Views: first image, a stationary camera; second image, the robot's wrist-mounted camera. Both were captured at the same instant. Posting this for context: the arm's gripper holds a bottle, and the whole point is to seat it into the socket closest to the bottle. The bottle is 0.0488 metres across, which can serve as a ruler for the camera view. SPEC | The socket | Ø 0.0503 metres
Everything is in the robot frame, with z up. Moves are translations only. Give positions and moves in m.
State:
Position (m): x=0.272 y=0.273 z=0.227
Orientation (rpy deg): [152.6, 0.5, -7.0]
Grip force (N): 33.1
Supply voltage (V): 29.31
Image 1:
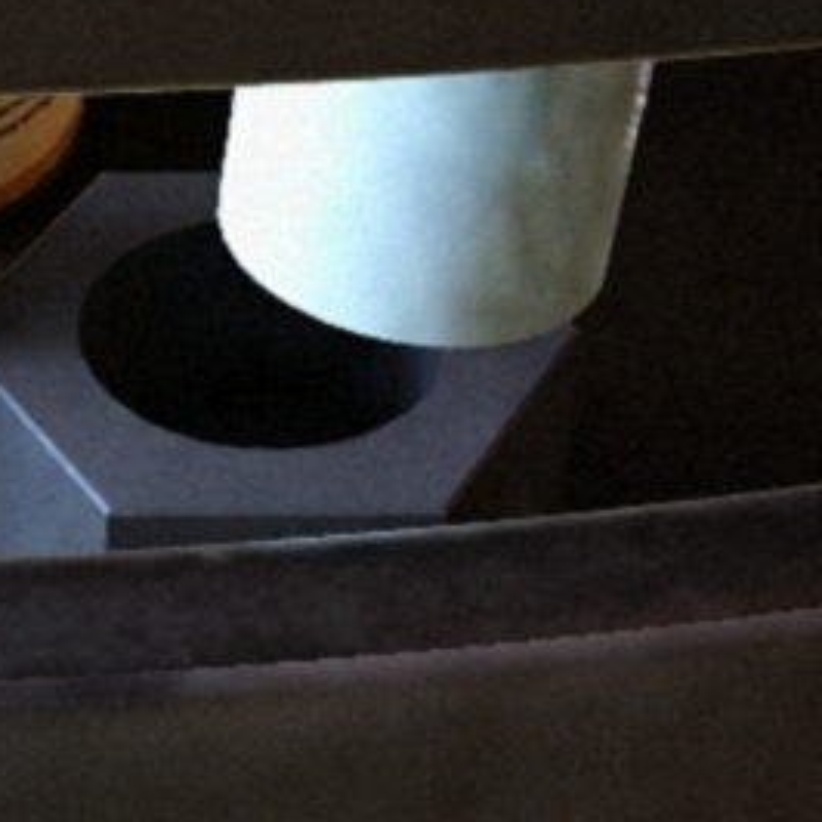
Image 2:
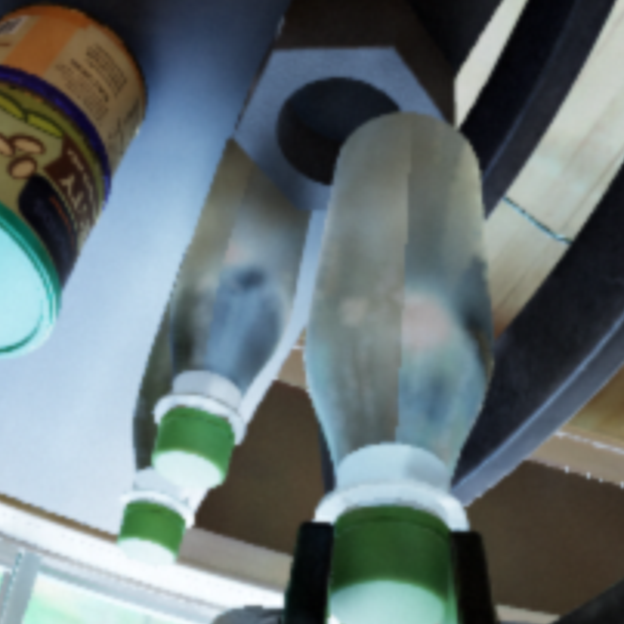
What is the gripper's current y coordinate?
0.273 m
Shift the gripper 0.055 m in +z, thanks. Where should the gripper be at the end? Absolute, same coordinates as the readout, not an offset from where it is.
x=0.272 y=0.273 z=0.282
